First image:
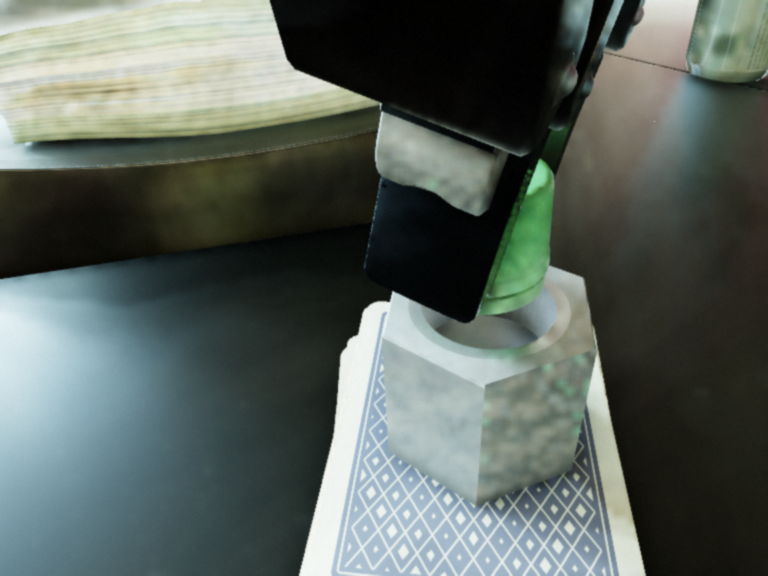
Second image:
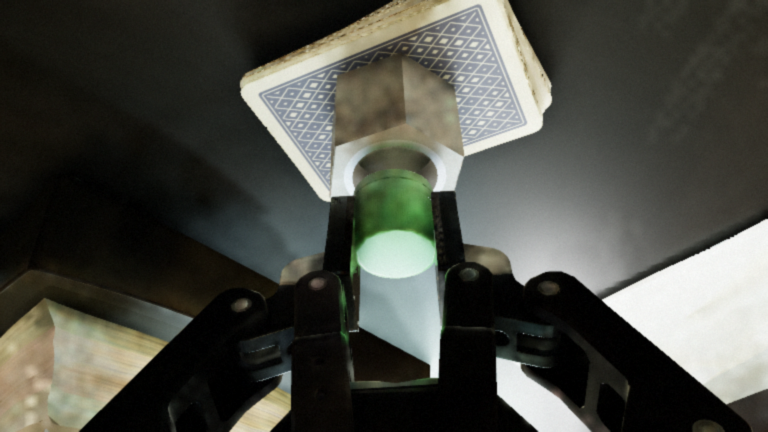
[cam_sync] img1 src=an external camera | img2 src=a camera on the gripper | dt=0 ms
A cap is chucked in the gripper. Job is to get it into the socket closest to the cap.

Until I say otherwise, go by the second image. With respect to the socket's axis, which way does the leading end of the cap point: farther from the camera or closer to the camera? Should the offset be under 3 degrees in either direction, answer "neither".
neither
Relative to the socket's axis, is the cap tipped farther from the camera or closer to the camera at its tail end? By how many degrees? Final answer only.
2 degrees farther
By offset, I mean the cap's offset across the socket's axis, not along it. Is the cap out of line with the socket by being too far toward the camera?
No
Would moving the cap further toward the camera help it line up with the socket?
Yes
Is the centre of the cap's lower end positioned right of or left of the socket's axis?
Left
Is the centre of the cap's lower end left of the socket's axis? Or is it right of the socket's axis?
Left
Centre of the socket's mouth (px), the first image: [488, 304]
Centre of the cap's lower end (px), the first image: [479, 276]
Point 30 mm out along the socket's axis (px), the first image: [497, 166]
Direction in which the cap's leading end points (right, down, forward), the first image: [0.07, 0.81, 0.58]
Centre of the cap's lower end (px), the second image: [393, 196]
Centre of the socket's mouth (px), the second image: [395, 178]
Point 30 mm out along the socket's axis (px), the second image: [398, 252]
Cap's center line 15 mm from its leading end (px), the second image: [395, 234]
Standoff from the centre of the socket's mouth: 5.6 mm
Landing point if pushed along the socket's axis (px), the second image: [392, 183]
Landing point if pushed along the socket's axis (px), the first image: [478, 299]
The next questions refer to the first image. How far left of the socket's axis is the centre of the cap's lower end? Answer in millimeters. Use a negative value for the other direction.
2.1
